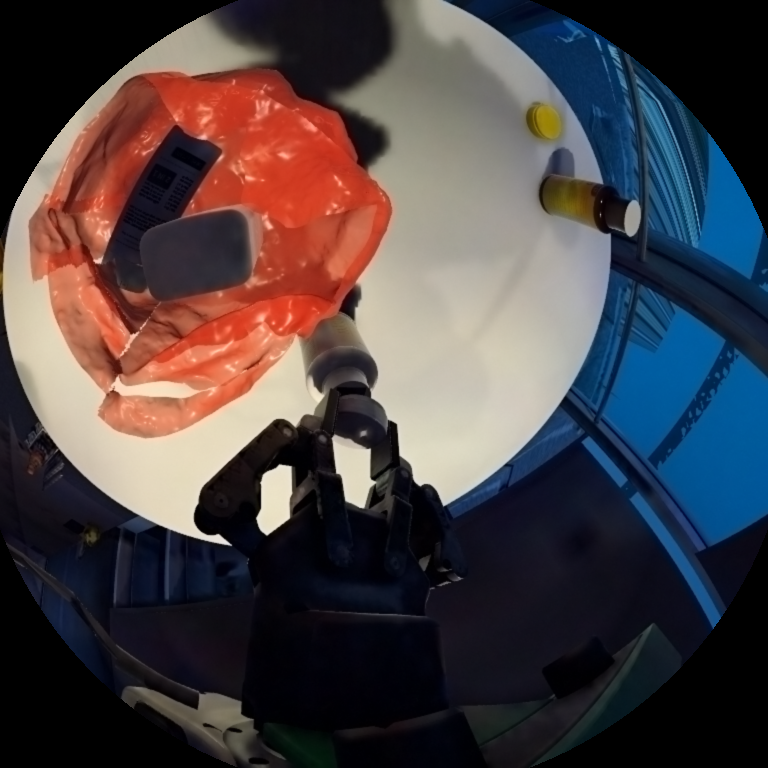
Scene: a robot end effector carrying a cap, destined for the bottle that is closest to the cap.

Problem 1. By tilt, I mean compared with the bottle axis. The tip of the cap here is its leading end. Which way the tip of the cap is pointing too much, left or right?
It points too much to the right.
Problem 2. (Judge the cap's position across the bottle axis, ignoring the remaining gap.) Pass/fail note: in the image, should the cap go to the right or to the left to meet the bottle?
To the left
